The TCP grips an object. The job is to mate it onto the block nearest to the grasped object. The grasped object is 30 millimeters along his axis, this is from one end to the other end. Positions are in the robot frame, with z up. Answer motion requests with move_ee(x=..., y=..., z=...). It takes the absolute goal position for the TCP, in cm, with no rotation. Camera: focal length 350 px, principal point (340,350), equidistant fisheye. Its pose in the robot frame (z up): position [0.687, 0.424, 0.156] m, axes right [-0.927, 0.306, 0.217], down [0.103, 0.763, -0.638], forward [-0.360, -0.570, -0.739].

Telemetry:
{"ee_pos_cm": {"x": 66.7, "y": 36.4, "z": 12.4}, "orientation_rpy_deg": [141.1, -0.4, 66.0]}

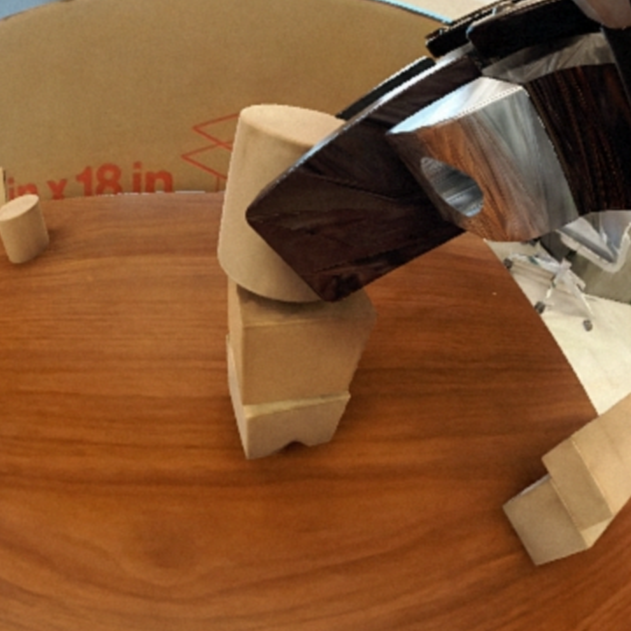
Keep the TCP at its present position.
move_ee(x=66.7, y=36.4, z=12.4)
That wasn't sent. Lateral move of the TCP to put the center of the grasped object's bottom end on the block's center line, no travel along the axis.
move_ee(x=66.3, y=36.5, z=12.4)
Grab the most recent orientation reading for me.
[141.1, -0.4, 66.0]
